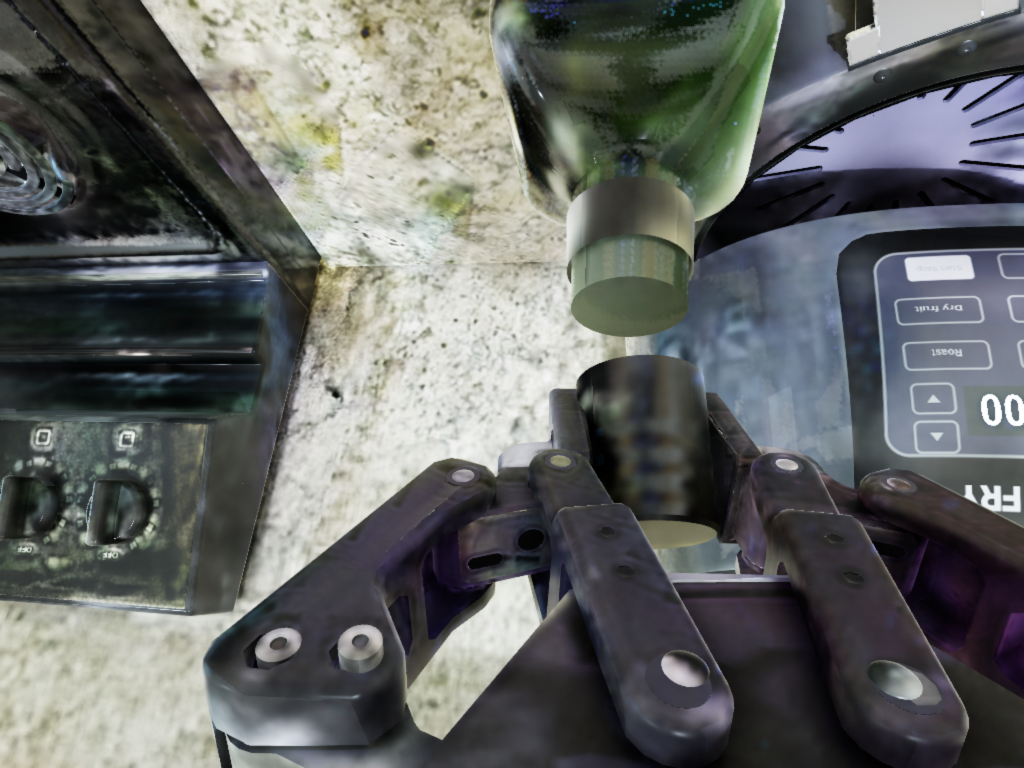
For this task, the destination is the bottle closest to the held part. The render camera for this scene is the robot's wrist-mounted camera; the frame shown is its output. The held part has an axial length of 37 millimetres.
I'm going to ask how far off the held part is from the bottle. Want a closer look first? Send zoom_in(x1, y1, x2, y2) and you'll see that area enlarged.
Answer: zoom_in(480, 180, 910, 610)
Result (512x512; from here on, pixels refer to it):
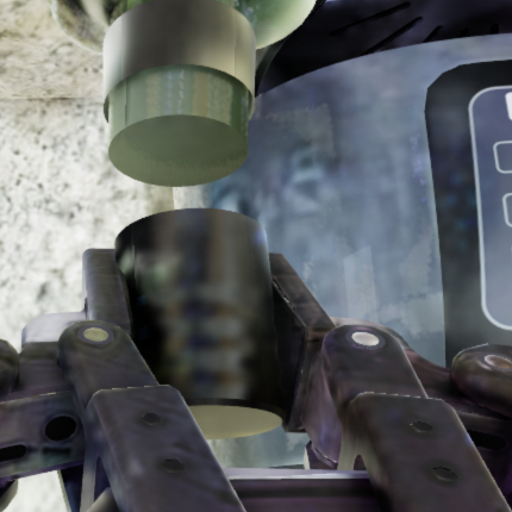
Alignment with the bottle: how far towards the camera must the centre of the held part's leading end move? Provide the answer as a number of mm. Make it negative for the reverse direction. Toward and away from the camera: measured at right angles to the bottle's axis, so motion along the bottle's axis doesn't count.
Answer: 12.9
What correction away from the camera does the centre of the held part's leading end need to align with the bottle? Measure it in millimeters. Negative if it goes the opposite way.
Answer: -12.9
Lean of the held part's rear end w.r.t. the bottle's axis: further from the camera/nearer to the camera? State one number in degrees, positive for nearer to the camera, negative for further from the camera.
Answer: 1
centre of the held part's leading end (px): (189, 243)
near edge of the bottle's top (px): (176, 114)
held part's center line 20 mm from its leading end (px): (195, 335)
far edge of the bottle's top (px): (177, 187)
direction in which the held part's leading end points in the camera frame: [0.02, -0.90, 0.43]
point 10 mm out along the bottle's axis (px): (176, 198)
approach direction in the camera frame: [0.08, -0.91, 0.41]
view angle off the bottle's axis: 59°
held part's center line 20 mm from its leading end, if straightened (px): (188, 335)
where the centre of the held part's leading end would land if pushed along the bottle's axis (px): (189, 185)
